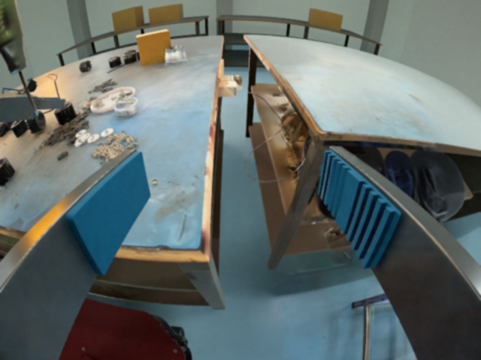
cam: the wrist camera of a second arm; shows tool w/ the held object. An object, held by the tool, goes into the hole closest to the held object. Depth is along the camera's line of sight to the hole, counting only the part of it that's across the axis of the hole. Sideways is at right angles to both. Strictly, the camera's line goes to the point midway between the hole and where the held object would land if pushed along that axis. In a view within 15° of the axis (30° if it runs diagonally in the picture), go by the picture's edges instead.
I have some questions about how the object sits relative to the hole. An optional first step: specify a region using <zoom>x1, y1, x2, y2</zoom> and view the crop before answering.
<zoom>20, 60, 120, 160</zoom>
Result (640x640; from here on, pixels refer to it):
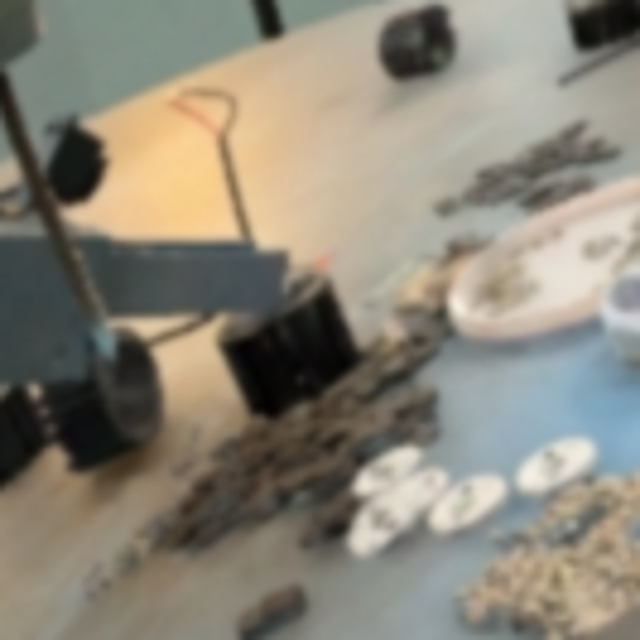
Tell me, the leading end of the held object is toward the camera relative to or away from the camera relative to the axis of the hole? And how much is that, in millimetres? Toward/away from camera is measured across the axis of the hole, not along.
Unclear from this view: somewhere between 8.0 mm toward and 22.0 mm away. I'd look again from closer, or from another side.
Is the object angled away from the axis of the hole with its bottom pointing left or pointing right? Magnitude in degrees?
Right, 4°
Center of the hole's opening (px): x=270, y=304
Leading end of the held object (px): x=259, y=304
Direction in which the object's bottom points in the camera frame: [-0.04, 0.58, 0.81]
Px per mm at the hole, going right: 2.6
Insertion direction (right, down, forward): [-0.02, 0.67, 0.74]
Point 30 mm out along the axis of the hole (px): x=242, y=235
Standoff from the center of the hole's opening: 2.5 mm
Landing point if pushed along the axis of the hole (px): x=262, y=309
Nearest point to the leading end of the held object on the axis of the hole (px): x=268, y=298
